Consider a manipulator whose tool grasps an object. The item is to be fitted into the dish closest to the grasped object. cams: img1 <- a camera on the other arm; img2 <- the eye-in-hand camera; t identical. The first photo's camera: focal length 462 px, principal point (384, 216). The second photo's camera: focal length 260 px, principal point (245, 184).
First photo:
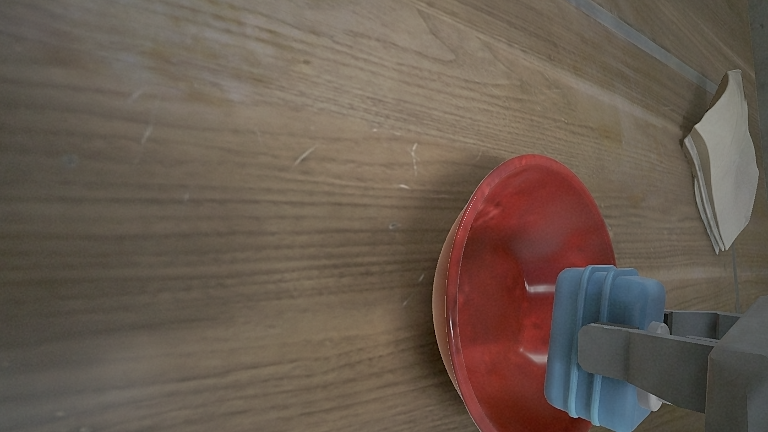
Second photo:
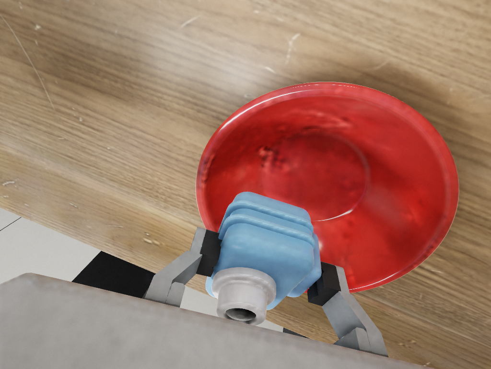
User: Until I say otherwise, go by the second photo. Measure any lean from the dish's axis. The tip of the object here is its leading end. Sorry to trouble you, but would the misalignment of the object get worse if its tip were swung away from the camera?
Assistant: No
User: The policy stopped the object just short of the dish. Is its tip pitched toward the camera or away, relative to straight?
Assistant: Its tip is pitched toward the camera.
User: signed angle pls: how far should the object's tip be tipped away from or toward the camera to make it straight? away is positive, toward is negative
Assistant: +12°
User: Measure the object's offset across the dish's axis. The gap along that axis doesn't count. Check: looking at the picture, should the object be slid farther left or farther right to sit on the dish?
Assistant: Farther right
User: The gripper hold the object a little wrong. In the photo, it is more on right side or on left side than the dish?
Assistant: Left side
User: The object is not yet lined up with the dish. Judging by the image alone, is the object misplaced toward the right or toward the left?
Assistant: Toward the left
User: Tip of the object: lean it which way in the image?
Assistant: Right
